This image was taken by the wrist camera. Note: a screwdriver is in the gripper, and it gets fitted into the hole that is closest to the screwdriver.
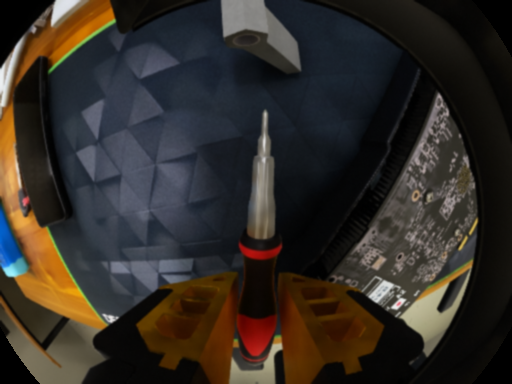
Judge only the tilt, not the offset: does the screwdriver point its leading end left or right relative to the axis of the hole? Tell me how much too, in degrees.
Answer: 7 degrees right
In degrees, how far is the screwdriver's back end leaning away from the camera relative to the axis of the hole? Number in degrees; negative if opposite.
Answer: -1
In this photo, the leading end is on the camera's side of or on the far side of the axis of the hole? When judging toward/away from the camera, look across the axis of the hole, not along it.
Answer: Camera's side
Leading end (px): [265, 109]
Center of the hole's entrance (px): [246, 40]
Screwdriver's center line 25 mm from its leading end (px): [262, 186]
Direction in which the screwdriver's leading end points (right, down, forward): [0.03, -0.96, -0.27]
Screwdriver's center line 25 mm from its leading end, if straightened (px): [271, 185]
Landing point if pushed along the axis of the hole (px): [257, 36]
